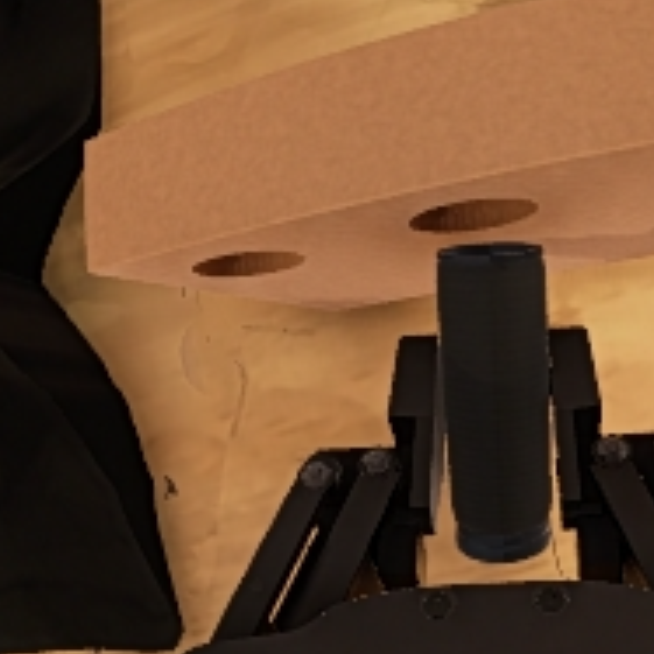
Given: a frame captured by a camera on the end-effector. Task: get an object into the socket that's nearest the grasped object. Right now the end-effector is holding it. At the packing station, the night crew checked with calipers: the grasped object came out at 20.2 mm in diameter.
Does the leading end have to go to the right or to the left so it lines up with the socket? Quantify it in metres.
0.0021 m left

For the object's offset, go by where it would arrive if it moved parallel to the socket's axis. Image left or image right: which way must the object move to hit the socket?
Image left

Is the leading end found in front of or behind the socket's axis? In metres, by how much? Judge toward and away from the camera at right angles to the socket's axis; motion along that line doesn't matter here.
Can't tell exactly from this view: probably between 0.0060 m in front and 0.0050 m behind. A closer look or another angle would help.

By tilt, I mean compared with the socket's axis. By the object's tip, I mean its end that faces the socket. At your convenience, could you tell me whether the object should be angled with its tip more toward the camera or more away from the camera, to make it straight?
Away

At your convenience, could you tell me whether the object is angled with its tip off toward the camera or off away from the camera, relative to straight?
Toward

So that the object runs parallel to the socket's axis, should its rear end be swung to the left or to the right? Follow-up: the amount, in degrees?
5° right

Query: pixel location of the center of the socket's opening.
[473, 216]

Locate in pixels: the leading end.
[489, 249]

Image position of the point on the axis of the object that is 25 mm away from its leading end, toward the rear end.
[496, 381]

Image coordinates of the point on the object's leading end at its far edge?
[489, 242]

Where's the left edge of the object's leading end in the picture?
[435, 251]

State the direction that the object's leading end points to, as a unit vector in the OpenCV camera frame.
[-0.05, -0.97, -0.24]

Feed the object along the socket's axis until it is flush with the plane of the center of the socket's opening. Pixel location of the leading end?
[485, 218]

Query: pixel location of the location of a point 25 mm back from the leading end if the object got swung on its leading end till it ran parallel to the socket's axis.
[508, 386]
